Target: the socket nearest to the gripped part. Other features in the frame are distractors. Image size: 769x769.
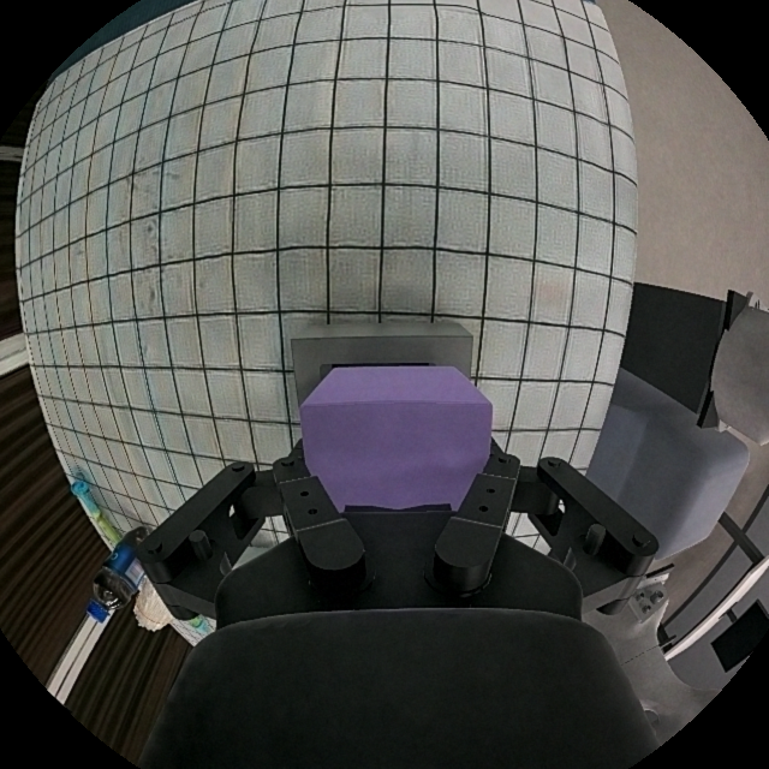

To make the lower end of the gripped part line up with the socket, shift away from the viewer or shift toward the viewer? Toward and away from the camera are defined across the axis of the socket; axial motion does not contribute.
away
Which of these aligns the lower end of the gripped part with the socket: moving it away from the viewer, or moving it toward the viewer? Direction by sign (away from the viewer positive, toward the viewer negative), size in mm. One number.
3.9
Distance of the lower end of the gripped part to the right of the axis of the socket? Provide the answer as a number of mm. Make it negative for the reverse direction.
10.3
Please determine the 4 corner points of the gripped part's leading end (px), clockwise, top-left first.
(332, 367), (457, 365), (451, 473), (340, 474)
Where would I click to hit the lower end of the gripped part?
(395, 424)
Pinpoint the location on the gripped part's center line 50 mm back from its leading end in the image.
(396, 465)
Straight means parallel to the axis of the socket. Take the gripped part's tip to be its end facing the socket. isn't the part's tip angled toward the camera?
no
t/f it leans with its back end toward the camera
true
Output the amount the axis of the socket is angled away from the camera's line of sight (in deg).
27°
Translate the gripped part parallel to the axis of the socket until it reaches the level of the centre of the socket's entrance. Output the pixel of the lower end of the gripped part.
(395, 410)
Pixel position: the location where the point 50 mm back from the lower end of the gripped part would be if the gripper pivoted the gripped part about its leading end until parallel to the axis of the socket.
(396, 477)
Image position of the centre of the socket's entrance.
(379, 415)
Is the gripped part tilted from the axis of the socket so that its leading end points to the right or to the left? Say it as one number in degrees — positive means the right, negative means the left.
0
